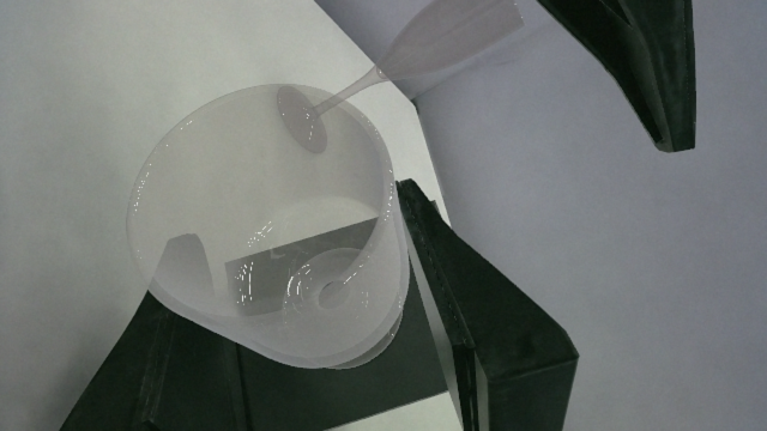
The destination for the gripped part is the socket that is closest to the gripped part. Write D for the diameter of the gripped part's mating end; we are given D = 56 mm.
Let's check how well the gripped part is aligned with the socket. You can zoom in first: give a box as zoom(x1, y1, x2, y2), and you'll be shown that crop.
zoom(180, 121, 490, 431)
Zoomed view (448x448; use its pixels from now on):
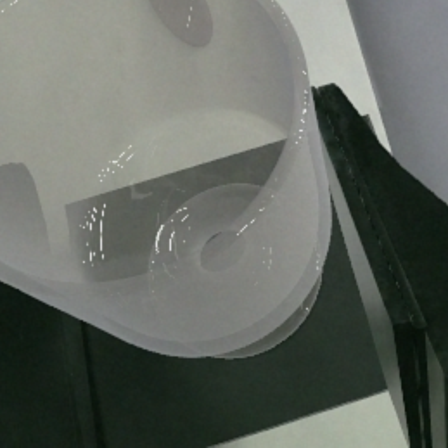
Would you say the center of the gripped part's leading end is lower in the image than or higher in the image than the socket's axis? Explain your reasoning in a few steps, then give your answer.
Leading end at (235, 268), socket at (236, 270)
Gap along the axis ≈ 16.7 mm
Pushed straight in, it lands at (242, 278)
Its miss has a component of 8.7 px toward the bottom of the picture
Scale that way ≈ 2.91 px/mm
Offset = 8.7 / 2.91 = 3.0 mm
Answer: lower
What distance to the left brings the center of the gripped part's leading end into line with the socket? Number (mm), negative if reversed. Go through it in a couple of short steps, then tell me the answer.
Leading end at (235, 268), socket at (236, 270)
Gap along the axis ≈ 16.7 mm
Pushed straight in, it lands at (242, 278)
Its miss has a component of 5.8 px to the right
Scale that way ≈ 2.89 px/mm
Offset = 5.8 / 2.89 = 2.0 mm
Answer: 2.0
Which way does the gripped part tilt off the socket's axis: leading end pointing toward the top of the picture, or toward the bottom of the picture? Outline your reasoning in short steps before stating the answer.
Leading end at (235, 268)
50 mm back along its center line: (198, 218)
If it were straight, that would be at (208, 227)
The difference has a component of 9.0 px toward the top of the picture
At about 3.82 px/mm, that's 9.0 / 3.82 = 2.4 mm
Its rear end leans asin(2.4 / 50) = 3° that way, so its leading end points toward the bottom of the picture
Answer: down
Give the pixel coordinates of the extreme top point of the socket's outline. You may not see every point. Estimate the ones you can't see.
(239, 190)
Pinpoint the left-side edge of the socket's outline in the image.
(154, 271)
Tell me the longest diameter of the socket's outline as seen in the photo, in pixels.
170 px
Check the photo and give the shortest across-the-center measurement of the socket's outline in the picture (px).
162 px
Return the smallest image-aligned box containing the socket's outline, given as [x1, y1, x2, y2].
[154, 190, 320, 357]
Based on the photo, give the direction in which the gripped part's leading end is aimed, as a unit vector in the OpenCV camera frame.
[0.11, 0.43, 0.90]
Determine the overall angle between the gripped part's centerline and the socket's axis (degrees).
4 degrees
